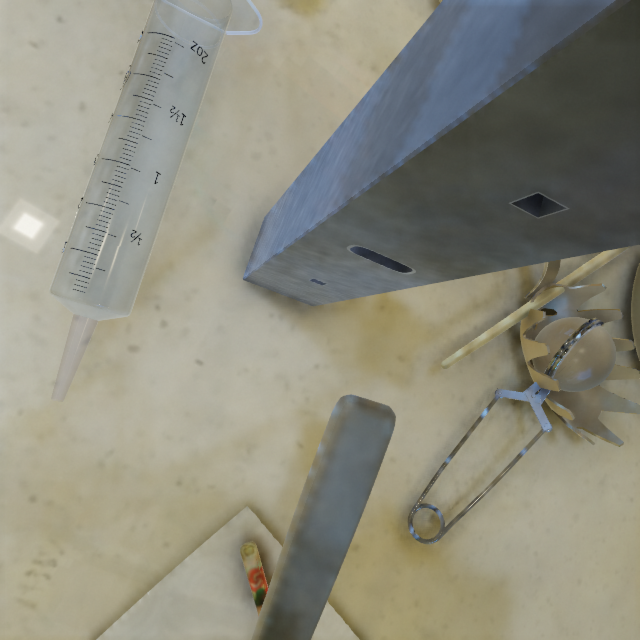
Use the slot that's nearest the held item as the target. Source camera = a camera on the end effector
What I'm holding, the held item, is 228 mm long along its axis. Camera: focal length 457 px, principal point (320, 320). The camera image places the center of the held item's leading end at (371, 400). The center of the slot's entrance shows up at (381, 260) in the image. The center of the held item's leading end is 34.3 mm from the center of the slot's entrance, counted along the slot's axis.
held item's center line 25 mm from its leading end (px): (330, 506)
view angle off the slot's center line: 73.1 degrees
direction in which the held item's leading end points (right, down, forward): [0.35, -0.94, -0.04]
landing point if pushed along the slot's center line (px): (415, 255)
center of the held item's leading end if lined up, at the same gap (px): (340, 390)

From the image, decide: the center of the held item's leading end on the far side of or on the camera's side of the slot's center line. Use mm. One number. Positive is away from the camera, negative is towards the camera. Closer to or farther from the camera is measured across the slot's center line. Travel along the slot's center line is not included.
-11

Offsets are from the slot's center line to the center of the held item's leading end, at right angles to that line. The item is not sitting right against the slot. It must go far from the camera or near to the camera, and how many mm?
Far from the camera, by 11 mm.

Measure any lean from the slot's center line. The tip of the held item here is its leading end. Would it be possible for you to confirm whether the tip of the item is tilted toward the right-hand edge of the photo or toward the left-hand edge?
It is tilted toward the right-hand edge.

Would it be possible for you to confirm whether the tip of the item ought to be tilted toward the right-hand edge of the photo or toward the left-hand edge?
It ought to be tilted toward the left-hand edge.

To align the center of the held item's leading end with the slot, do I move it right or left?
left

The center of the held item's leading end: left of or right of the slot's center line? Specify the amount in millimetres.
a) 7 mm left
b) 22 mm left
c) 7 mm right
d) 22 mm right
c

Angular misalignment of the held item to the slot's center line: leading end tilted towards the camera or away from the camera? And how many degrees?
9.3 degrees towards

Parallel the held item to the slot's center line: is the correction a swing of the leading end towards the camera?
no
